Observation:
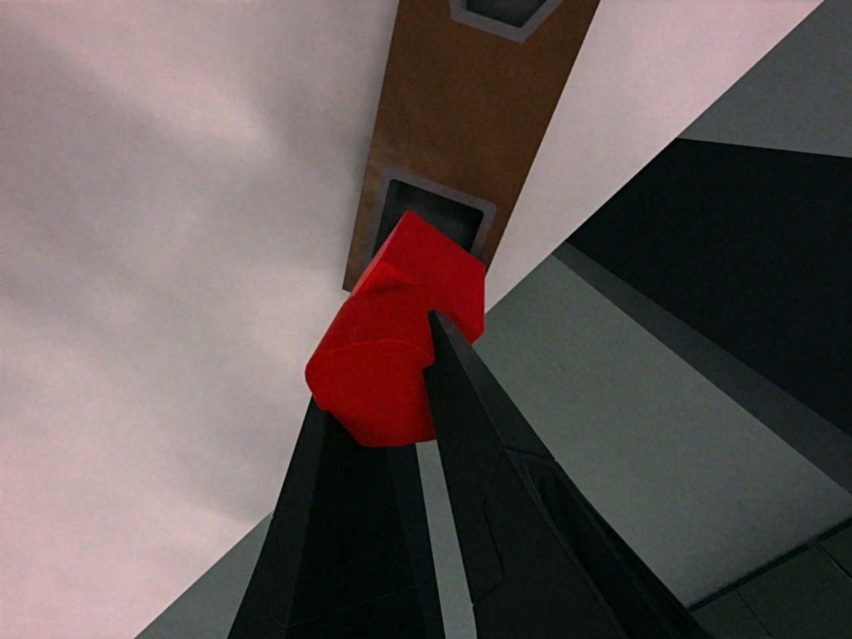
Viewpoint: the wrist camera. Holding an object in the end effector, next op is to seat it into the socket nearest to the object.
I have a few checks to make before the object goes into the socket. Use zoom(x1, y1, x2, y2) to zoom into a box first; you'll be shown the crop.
zoom(220, 110, 560, 450)
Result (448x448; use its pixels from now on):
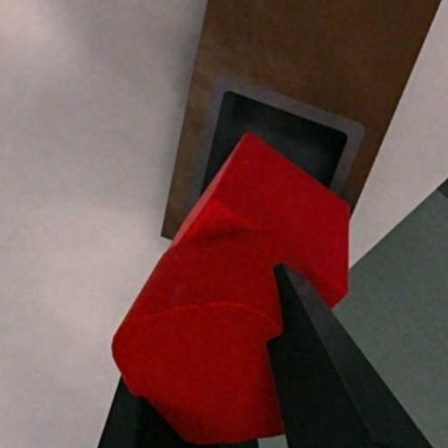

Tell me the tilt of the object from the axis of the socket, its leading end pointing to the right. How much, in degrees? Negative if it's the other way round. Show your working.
Leading end at (264, 214)
50 mm back along its center line: (223, 345)
If it were straight, that would be at (193, 323)
The difference has a component of 28.1 px to the right
At about 5.66 px/mm, that's 28.1 / 5.66 = 5.0 mm
Its rear end leans asin(5.0 / 50) = 6° that way, so its leading end points to the left
Answer: -6

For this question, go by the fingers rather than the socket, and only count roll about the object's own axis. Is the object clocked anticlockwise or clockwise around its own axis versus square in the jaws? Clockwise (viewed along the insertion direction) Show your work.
Across its leading end, its midline runs from (213, 178) to (313, 248)
Square in the fingers, that would run from (229, 164) to (297, 259)
So it's rolled about 21° anticlockwise
Answer: anticlockwise

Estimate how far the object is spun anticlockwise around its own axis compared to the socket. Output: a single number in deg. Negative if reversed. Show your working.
Across its leading end, its midline runs from (213, 178) to (313, 248)
Matched to the socket, that would run from (205, 195) to (322, 232)
So it's rolled about 19° clockwise
Answer: -19

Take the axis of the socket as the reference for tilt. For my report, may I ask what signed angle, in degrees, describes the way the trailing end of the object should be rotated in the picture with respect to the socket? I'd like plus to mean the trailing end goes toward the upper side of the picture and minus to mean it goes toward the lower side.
+5°

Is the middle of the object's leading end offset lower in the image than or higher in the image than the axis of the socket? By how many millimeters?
lower, 9.2 mm

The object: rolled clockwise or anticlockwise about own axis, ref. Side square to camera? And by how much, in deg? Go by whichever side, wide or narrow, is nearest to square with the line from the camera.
clockwise, 19°
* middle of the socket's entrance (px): (268, 172)
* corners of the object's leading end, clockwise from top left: (247, 129), (351, 205), (278, 285), (183, 222)
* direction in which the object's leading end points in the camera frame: [0.13, -0.55, 0.83]
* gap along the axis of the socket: 5.5 mm
